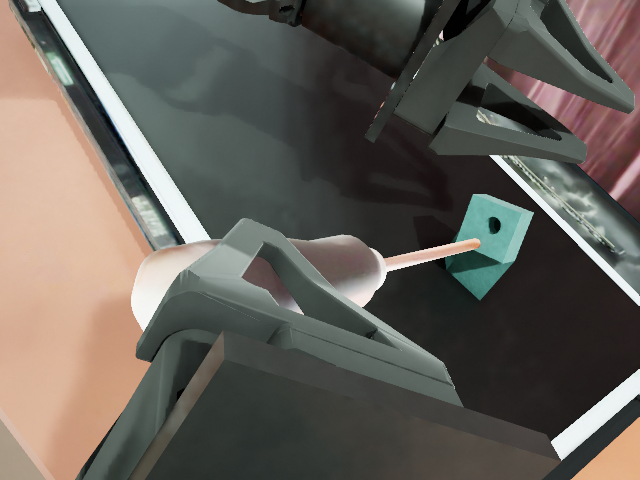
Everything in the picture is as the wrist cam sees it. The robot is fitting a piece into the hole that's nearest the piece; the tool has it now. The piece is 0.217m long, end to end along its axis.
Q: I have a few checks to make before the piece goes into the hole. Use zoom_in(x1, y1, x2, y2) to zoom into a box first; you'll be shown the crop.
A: zoom_in(430, 190, 530, 290)
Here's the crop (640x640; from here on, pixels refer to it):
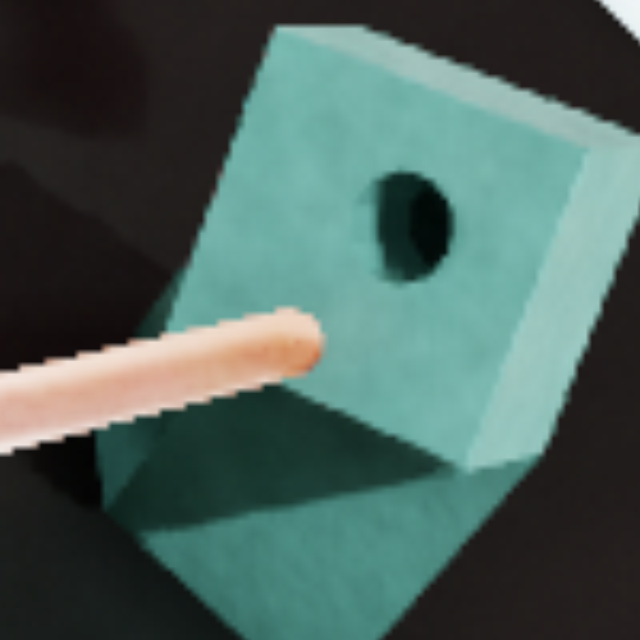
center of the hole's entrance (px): (400, 227)
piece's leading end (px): (291, 342)
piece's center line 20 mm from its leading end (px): (192, 359)
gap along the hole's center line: 4.9 mm
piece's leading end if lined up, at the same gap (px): (377, 230)
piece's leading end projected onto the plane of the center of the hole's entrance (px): (314, 339)
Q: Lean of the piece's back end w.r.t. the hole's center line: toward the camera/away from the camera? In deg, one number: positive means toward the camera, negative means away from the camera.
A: 1
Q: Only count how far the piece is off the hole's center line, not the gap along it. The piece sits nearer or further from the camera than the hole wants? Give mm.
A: Further, 9.2 mm.
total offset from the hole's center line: 12.6 mm
